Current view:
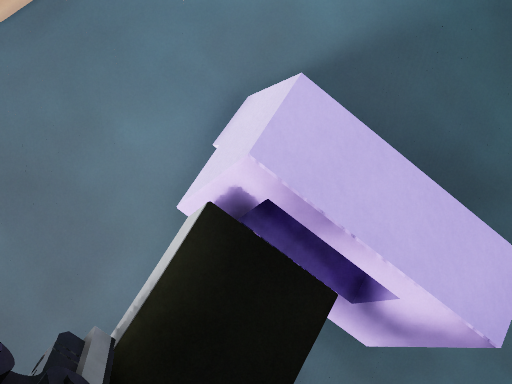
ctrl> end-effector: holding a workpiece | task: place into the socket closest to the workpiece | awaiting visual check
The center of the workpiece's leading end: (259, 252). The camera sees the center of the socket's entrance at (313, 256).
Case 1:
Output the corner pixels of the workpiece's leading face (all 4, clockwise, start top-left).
(185, 212), (209, 199), (339, 294), (301, 296)

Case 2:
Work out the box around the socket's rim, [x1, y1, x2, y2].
[233, 198, 400, 303]

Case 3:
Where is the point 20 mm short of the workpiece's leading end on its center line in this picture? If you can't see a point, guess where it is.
(225, 308)

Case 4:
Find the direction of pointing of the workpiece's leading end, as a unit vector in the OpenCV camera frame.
[0.50, -0.79, 0.36]

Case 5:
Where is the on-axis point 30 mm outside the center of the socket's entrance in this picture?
(266, 341)

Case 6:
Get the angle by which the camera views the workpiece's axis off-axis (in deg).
74

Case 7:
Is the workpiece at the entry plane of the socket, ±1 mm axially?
no

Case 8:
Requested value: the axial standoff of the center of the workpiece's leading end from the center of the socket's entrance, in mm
8.2

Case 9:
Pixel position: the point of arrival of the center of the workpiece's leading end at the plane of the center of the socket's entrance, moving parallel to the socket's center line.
(272, 230)

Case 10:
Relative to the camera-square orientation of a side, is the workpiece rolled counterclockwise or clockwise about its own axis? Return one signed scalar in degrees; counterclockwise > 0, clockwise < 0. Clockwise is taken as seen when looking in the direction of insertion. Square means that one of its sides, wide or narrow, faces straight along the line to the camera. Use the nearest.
-17

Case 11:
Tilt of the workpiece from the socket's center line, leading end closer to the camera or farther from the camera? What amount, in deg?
3 degrees closer

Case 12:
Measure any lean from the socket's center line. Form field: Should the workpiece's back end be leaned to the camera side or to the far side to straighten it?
The back end should be leaned 3° to the camera side.

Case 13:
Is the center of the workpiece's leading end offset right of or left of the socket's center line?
left

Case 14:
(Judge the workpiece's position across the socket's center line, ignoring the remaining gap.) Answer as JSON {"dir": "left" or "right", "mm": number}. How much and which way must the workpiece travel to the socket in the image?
{"dir": "right", "mm": 14.9}

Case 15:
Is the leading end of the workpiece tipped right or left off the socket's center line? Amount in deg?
0 degrees

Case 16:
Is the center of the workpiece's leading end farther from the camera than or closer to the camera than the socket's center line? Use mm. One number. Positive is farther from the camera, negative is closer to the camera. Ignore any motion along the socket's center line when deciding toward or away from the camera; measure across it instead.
-1.1
